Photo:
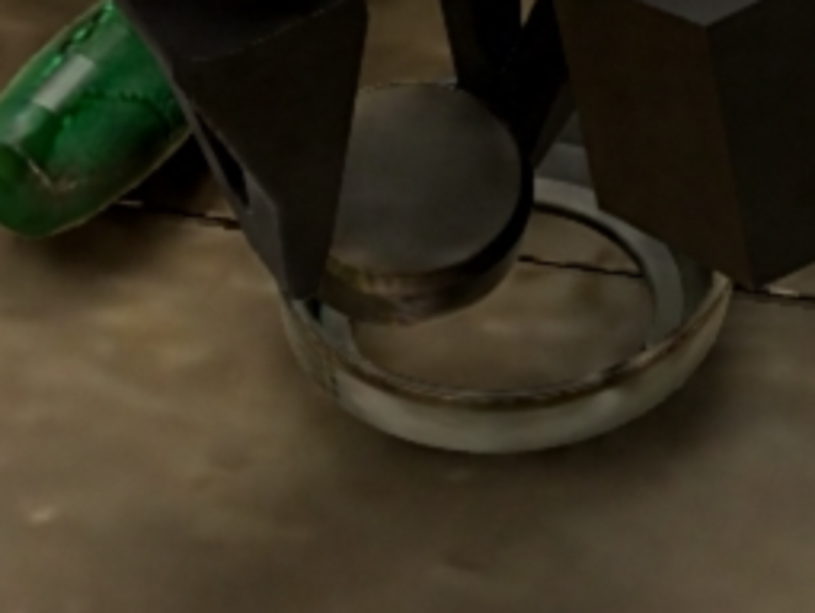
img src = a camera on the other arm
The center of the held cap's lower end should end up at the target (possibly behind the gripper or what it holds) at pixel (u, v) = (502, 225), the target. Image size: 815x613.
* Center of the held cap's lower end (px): (402, 224)
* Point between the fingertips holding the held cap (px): (392, 207)
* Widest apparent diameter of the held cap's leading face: 245 px
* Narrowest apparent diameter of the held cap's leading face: 206 px
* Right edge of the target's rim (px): (730, 217)
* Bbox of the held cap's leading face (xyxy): [280, 123, 525, 329]
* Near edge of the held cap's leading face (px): (396, 329)
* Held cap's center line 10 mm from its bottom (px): (407, 182)
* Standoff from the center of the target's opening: 12.8 mm
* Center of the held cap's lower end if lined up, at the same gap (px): (505, 155)
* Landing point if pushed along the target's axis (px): (402, 292)
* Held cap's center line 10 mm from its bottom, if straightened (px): (402, 168)
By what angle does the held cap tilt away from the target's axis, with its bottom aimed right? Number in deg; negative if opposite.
-4
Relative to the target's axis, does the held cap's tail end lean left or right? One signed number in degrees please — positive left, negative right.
-4
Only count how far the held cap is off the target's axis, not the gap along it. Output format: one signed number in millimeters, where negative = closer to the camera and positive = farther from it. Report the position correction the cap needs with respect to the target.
12.0
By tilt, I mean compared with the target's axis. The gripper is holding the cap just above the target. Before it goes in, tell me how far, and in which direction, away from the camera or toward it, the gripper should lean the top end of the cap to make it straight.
12 degrees, away from the camera
